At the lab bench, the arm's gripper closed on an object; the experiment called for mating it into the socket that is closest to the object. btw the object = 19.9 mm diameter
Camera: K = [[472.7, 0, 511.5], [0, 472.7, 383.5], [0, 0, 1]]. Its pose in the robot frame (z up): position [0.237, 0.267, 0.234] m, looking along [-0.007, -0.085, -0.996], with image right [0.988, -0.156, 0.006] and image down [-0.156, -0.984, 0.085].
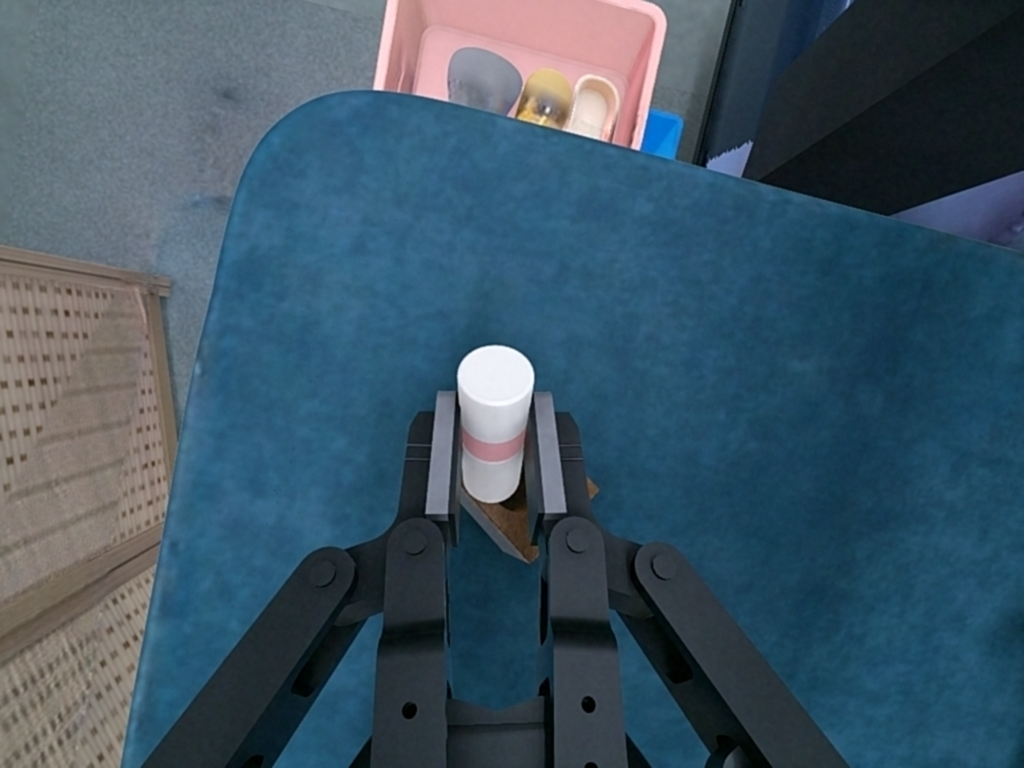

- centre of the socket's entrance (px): x=520, y=479
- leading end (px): x=491, y=477
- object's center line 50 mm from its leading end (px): x=495, y=395
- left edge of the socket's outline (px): x=489, y=479
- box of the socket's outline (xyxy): [489, 447, 551, 512]
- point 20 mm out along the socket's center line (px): x=533, y=475
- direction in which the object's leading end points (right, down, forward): [-0.06, 0.60, 0.80]

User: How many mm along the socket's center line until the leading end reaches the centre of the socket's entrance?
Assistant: Can't tell exactly when looking along the axis: roughly 0 to 17 mm. A side view would settle it.
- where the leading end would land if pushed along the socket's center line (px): x=489, y=478
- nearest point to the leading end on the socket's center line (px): x=523, y=478

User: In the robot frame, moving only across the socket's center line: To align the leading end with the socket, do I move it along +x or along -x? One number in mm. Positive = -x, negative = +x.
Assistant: -11.1

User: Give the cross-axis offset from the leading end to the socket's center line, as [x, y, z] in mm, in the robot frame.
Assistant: [11.1, -2.9, -1.9]

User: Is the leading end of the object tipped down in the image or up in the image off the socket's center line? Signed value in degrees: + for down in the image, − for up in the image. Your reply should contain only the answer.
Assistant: +22

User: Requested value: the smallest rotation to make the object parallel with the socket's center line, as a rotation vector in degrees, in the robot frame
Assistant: [22, 2, -6]

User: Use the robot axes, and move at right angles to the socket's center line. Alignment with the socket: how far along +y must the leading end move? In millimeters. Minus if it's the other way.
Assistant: -2.9
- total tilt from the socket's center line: 23°
